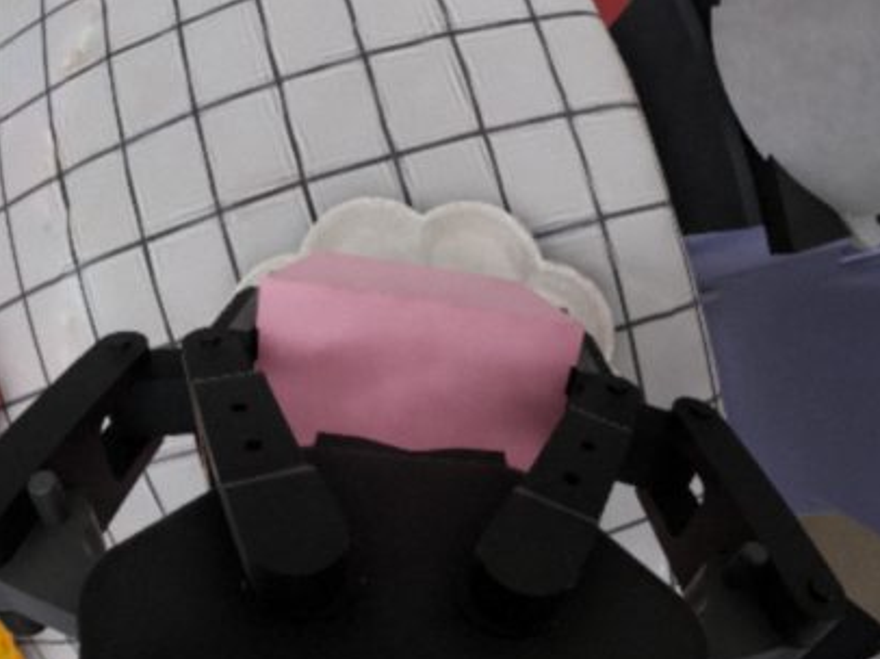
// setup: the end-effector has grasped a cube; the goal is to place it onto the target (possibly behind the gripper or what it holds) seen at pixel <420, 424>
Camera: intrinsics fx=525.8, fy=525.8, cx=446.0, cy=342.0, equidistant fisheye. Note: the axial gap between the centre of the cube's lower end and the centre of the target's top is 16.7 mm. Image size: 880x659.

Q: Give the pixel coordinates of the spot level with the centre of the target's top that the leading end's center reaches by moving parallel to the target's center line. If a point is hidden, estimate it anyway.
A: [404, 355]
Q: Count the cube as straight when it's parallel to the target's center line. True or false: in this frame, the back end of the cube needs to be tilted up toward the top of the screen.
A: True
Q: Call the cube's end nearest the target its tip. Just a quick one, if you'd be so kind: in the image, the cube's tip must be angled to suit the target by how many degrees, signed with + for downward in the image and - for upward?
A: +7°
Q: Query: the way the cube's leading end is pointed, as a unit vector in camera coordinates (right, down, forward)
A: [-0.06, -0.25, 0.97]
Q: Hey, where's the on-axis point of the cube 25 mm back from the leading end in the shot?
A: [402, 386]
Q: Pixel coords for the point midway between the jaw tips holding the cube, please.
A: [415, 319]
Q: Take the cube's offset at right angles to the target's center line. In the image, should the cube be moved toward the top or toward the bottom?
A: Bottom
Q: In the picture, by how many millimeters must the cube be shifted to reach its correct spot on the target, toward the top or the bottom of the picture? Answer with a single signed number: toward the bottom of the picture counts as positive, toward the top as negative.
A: +27.3 mm
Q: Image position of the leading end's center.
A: [404, 362]
